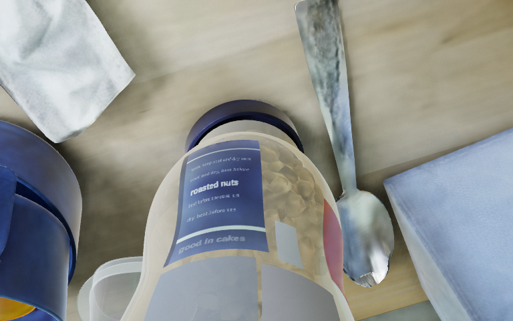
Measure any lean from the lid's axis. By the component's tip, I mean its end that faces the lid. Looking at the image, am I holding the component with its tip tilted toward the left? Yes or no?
No

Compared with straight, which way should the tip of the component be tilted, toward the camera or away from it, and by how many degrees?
Toward the camera, 6.8°
